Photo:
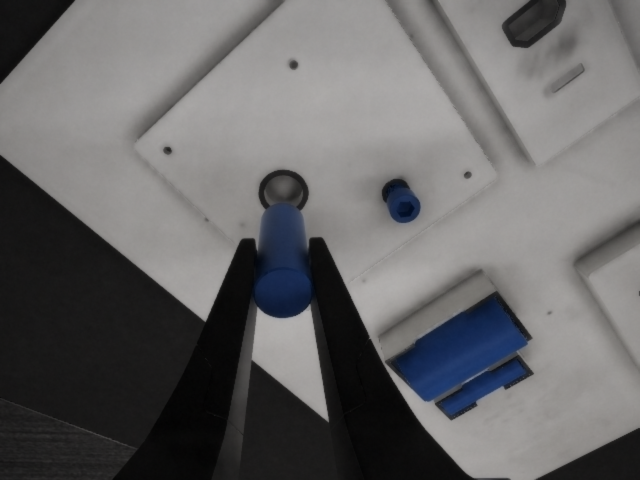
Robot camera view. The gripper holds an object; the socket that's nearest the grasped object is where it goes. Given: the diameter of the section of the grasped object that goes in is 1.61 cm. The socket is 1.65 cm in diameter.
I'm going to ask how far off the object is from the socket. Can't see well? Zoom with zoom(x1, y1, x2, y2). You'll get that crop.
zoom(210, 110, 400, 300)
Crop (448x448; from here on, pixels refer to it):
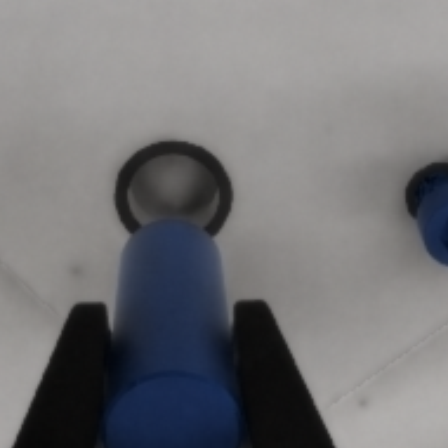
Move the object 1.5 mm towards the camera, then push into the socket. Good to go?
No. That move goes the wrong way. Swing the object's back end 3° away from the camera, pivoting on its leading end. Move the object 1.5 mm away from the camera. Then push it straight in.
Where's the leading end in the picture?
(170, 265)
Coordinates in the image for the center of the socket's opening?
(173, 197)
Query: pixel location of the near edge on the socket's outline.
(174, 153)
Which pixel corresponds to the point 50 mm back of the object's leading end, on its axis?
(176, 432)
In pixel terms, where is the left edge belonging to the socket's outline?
(127, 195)
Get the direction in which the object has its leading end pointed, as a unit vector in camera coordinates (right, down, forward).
[-0.09, -0.41, 0.91]
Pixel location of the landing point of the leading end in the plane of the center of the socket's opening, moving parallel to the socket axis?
(172, 189)
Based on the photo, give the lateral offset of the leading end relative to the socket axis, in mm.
1.5 mm
